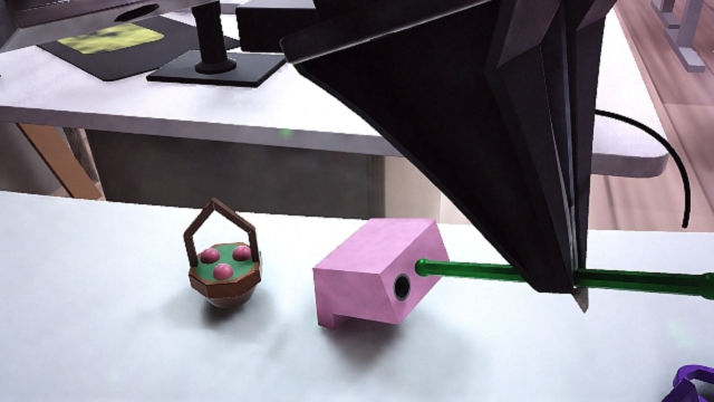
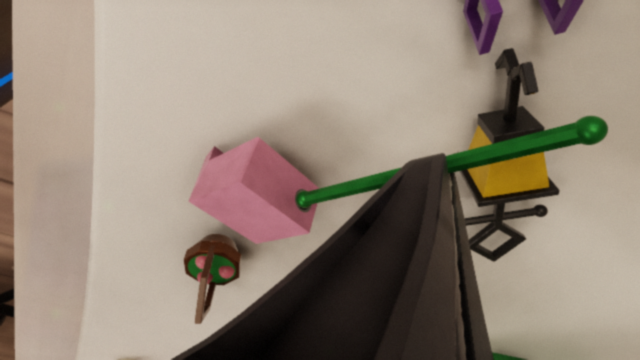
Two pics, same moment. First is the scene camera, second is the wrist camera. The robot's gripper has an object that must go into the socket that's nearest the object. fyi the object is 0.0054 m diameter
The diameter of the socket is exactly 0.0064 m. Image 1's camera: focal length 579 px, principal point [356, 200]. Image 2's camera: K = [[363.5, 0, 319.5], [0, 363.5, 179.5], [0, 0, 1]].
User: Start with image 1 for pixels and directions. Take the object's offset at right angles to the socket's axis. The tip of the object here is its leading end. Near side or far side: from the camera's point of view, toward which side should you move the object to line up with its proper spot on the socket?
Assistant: Near side
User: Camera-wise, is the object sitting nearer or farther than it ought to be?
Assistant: farther
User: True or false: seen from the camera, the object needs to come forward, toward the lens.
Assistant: True
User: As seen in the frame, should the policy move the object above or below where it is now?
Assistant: Below
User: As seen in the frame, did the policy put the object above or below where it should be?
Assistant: Above
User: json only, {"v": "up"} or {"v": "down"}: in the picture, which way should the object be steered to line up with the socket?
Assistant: {"v": "down"}
